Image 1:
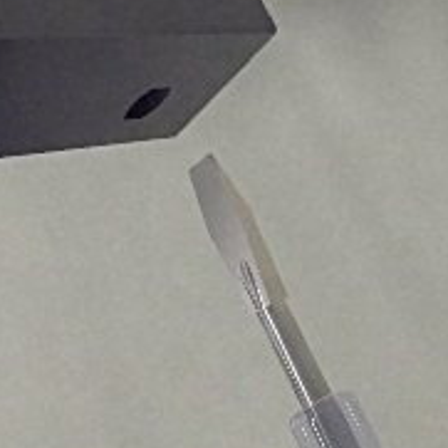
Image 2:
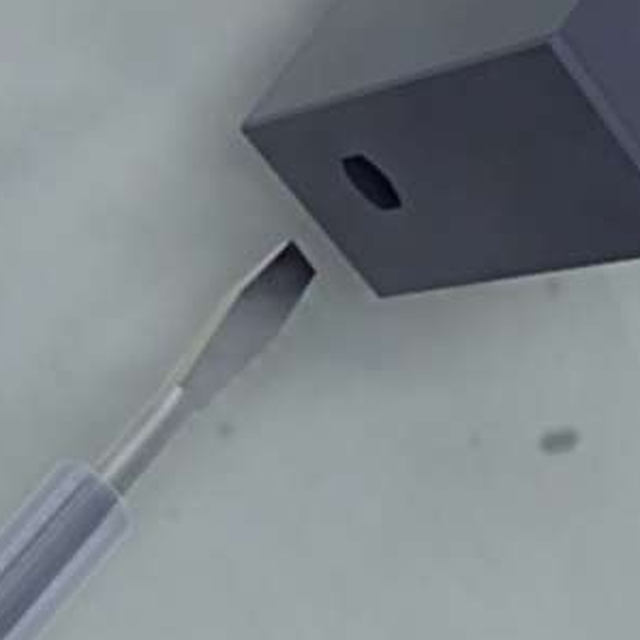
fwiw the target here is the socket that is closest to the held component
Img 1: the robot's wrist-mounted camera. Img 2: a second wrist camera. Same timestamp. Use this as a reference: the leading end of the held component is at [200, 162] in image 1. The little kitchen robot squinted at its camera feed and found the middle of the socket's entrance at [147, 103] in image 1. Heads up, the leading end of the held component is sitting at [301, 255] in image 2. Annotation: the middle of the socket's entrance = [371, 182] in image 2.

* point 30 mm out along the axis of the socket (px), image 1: [302, 420]
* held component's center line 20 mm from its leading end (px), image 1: [303, 372]
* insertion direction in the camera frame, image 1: [-0.44, -0.83, 0.33]
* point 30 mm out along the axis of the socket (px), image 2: [138, 512]
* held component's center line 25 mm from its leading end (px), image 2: [78, 516]
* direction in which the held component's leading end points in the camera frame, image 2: [0.60, -0.72, 0.35]
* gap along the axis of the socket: 7 mm
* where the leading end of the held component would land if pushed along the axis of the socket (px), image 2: [349, 189]
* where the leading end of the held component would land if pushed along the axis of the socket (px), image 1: [169, 101]
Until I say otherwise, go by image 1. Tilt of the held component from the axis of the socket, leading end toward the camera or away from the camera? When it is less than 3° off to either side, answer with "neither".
toward
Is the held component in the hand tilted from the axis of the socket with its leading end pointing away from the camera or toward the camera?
toward
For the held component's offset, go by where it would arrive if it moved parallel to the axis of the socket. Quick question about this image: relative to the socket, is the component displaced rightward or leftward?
It's displaced rightward.
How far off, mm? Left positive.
-2 mm
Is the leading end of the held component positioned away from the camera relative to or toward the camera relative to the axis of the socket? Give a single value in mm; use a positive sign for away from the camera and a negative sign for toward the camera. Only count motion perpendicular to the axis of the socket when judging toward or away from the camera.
2
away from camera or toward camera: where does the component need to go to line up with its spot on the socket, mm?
toward camera, 2 mm
